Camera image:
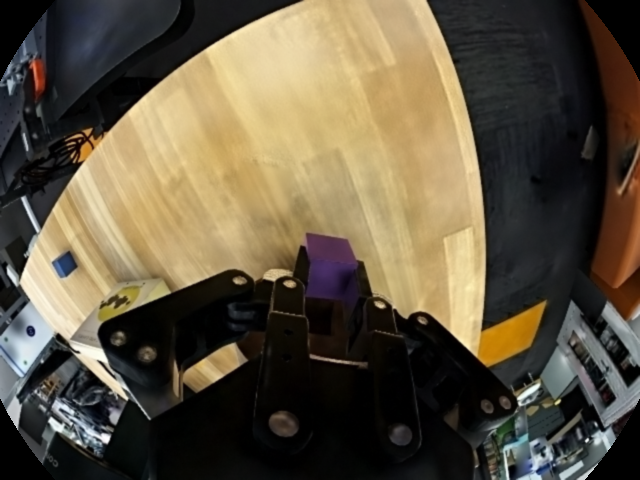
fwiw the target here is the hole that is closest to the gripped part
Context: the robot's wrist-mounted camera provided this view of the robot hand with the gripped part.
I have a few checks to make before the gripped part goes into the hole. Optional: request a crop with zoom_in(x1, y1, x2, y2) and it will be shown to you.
zoom_in(230, 220, 380, 370)
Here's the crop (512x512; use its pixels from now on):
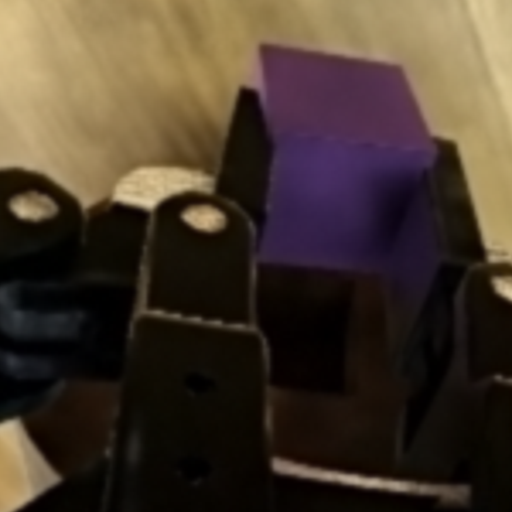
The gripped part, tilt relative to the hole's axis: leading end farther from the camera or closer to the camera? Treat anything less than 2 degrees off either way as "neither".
neither
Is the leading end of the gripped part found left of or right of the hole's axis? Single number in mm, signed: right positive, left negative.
+1.6
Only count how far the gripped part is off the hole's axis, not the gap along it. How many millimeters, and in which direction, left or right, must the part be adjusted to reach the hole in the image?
1.6 mm, left
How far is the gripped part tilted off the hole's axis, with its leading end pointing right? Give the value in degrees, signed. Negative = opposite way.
-7
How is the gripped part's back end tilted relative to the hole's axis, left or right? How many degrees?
right, 7 degrees
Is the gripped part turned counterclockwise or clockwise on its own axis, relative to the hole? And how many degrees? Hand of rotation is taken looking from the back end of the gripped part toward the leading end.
counterclockwise, 10 degrees
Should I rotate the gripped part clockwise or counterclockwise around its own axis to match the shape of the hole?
clockwise
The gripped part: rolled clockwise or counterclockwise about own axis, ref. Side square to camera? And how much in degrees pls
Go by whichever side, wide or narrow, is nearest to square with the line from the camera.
counterclockwise, 19 degrees
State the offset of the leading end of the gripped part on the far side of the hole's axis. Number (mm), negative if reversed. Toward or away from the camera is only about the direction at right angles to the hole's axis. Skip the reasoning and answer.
+13.1
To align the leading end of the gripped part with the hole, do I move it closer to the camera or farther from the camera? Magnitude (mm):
closer, 13.1 mm
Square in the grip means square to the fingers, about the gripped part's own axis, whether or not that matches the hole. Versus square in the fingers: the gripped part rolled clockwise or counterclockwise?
counterclockwise
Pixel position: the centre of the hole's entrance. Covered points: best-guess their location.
(277, 325)
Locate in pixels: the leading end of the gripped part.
(304, 216)
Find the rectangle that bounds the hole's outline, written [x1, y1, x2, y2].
[185, 261, 358, 395]
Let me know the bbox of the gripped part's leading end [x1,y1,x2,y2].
[227, 162, 388, 275]
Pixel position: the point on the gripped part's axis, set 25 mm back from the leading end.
(344, 96)
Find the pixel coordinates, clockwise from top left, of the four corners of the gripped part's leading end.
(227, 162), (361, 178), (388, 275), (236, 261)
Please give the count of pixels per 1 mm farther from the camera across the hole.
4.2
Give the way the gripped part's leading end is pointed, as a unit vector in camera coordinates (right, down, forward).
[-0.25, 0.84, 0.48]
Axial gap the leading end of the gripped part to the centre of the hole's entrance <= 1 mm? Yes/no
no
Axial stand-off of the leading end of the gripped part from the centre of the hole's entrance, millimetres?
14.0 mm
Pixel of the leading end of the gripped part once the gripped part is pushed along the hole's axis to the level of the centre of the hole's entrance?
(295, 275)
